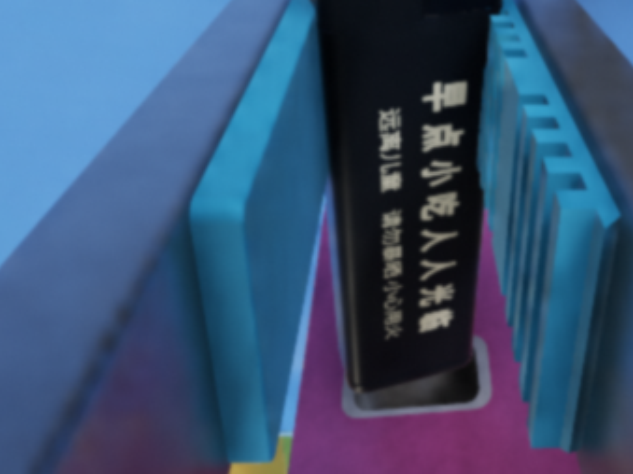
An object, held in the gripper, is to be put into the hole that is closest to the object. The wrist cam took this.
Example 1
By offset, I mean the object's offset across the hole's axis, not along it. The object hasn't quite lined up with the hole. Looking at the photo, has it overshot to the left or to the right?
It has overshot to the left.
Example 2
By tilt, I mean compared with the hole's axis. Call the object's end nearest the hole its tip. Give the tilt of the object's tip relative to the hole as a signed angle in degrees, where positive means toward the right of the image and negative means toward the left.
-8°
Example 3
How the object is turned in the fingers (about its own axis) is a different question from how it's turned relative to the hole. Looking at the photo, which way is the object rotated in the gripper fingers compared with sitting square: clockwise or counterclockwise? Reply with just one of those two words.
counterclockwise
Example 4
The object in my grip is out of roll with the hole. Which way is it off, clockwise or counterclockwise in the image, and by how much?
Counterclockwise, by 16°.
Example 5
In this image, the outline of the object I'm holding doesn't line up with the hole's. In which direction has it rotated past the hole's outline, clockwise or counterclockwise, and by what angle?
Counterclockwise, 16°.
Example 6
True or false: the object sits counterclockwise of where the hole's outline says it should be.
True.
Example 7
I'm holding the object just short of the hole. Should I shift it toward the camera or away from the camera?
I should shift it away from the camera.
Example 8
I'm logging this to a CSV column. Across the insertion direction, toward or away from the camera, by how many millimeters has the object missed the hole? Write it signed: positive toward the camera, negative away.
2.6
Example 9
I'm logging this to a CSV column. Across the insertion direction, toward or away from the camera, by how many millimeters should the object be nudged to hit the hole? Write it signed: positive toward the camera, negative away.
-2.6
